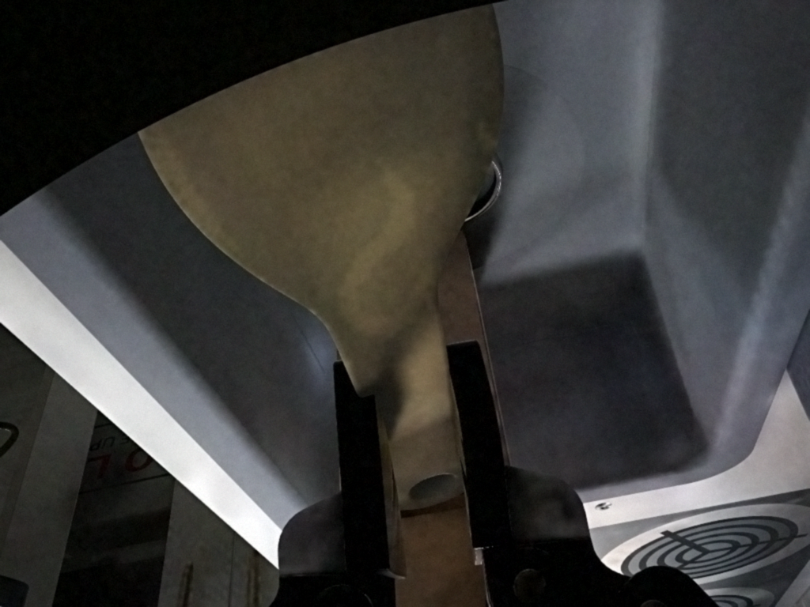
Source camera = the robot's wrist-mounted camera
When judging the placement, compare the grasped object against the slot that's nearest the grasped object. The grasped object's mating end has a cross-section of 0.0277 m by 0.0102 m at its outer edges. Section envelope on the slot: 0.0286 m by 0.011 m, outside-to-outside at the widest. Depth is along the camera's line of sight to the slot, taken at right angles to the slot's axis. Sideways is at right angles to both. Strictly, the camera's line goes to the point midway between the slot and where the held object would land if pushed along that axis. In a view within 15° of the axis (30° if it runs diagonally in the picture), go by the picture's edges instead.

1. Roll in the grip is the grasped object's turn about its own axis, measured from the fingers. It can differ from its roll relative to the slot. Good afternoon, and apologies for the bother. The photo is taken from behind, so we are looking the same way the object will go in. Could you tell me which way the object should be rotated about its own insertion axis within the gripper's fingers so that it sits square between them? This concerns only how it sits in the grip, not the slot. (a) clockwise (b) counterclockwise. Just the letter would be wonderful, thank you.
a

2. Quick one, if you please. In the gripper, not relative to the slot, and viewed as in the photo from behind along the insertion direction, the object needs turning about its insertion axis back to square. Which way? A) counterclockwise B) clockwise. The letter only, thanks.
B

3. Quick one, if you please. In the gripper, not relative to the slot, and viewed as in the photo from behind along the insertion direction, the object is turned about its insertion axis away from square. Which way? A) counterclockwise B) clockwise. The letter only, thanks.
A

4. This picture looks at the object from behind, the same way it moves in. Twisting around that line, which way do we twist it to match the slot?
Clockwise.

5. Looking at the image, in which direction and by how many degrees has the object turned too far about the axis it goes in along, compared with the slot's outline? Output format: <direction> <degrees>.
counterclockwise 11

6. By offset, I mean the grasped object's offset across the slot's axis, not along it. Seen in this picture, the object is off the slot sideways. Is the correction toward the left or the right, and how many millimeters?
Toward the left, 3 mm

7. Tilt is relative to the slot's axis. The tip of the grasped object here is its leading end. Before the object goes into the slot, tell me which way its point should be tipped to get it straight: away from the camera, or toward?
Toward

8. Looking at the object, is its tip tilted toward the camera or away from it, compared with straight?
away

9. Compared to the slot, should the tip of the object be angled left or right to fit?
Right.

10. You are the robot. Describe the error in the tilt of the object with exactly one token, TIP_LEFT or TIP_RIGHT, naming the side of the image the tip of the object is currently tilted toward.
TIP_LEFT

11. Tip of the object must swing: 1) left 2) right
2
